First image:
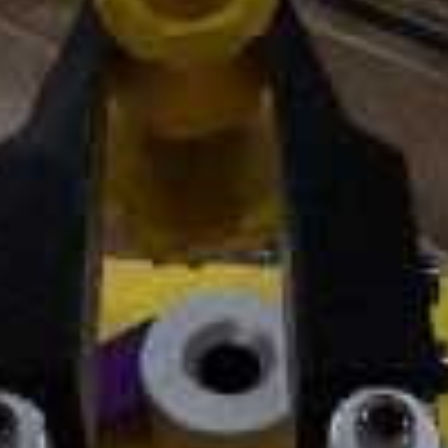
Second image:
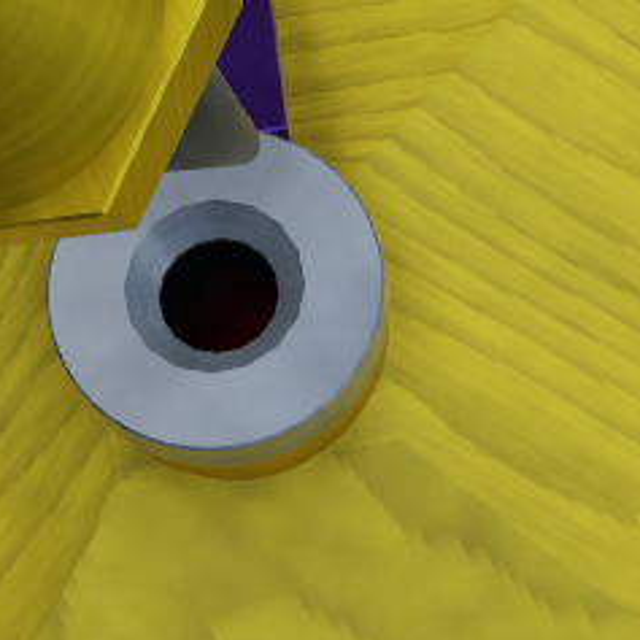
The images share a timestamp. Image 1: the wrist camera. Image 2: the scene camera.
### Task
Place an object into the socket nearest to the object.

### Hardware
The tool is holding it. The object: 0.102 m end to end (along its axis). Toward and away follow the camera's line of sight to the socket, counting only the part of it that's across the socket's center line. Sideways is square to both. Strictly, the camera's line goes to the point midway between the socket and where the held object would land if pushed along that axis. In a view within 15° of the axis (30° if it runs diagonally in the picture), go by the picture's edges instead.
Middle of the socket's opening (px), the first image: (229, 356)
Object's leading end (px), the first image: (193, 260)
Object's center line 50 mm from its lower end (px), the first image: (189, 101)
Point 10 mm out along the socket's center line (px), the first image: (227, 313)
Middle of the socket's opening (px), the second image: (214, 285)
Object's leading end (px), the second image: (241, 144)
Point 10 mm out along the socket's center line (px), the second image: (196, 247)
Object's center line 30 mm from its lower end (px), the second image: (52, 49)
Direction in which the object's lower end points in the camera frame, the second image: [0.39, 0.10, 0.92]
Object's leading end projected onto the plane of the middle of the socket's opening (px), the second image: (266, 210)
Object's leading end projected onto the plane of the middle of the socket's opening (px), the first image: (196, 328)
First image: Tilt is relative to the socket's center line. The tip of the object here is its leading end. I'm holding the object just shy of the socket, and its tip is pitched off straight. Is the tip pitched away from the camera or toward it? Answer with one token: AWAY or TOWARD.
AWAY
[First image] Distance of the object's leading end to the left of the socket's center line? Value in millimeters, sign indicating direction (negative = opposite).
5.2
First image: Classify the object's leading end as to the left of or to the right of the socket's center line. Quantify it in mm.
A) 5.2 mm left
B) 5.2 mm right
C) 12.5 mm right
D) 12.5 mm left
A
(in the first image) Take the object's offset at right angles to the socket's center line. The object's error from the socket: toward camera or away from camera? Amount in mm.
Away from camera, 6.4 mm.
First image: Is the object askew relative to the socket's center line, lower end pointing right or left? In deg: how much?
Left, 1°
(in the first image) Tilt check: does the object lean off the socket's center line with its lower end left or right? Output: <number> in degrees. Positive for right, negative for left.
-1
